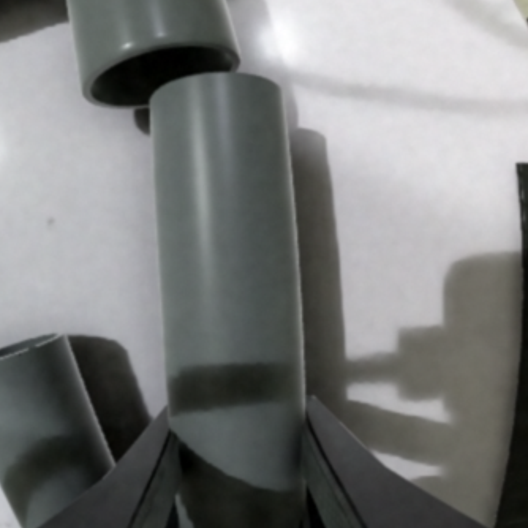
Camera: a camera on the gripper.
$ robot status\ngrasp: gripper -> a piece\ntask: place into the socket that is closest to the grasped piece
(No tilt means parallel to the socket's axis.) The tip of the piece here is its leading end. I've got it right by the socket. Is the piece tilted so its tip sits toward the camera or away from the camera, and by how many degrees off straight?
Tip away from the camera, 3.2°
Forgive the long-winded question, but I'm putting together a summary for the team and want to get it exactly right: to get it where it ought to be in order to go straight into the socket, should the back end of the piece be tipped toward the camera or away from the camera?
Away
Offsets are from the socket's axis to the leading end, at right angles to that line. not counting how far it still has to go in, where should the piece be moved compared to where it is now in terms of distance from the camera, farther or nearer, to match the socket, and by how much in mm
nearer, 2 mm
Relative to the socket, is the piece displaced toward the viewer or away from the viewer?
Away from the viewer
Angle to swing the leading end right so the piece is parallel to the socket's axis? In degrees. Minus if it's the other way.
-8.8
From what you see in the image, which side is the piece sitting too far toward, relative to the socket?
The right
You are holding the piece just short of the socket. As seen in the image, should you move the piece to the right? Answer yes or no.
No
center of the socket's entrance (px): [161, 78]
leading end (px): [216, 98]
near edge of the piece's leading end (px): [214, 71]
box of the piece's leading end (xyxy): [149, 71, 282, 119]
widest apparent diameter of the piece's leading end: 134 px
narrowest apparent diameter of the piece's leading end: 47 px
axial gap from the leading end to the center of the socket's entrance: 6 mm
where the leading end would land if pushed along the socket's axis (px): [210, 72]
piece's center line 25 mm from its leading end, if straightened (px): [245, 221]
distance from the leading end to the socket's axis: 10 mm
